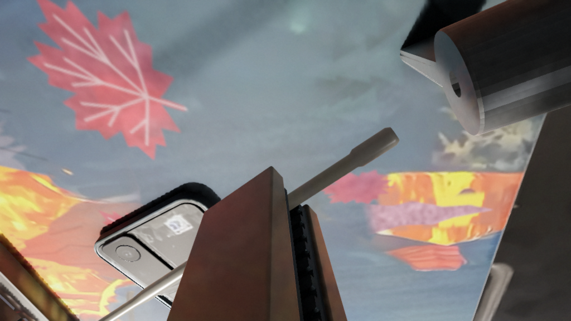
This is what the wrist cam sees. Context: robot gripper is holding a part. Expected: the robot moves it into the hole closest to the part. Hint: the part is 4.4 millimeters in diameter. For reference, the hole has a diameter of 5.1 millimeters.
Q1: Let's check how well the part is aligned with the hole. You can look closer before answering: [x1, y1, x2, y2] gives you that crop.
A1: [230, 0, 500, 270]
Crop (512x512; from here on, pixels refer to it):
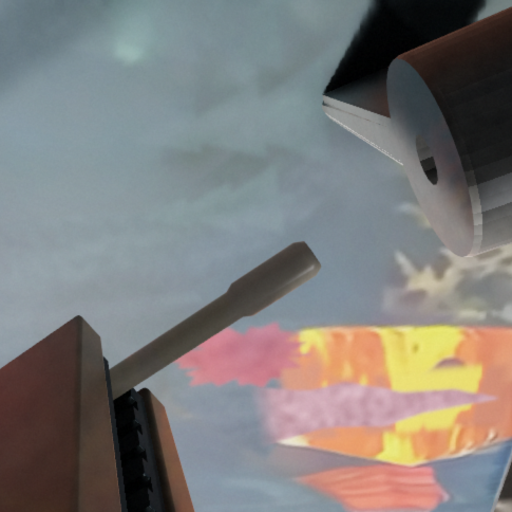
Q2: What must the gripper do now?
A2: Tilt the part's back end 14 degrees up in the image and 2 degrees away from the camera, pivoting on its leading end. Move the part 4.9 mm up in the image and 5.7 mm toward the camera. Then slide it straight in.
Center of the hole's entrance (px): [426, 159]
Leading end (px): [312, 253]
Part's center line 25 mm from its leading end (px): [127, 374]
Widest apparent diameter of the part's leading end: 40 px
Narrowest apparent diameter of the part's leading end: 3 px
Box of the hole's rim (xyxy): [415, 134, 437, 184]
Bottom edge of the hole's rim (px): [435, 185]
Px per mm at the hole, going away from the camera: 2.8
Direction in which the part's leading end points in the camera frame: [0.80, -0.55, -0.24]
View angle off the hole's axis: 77 degrees
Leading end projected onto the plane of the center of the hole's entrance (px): [429, 211]
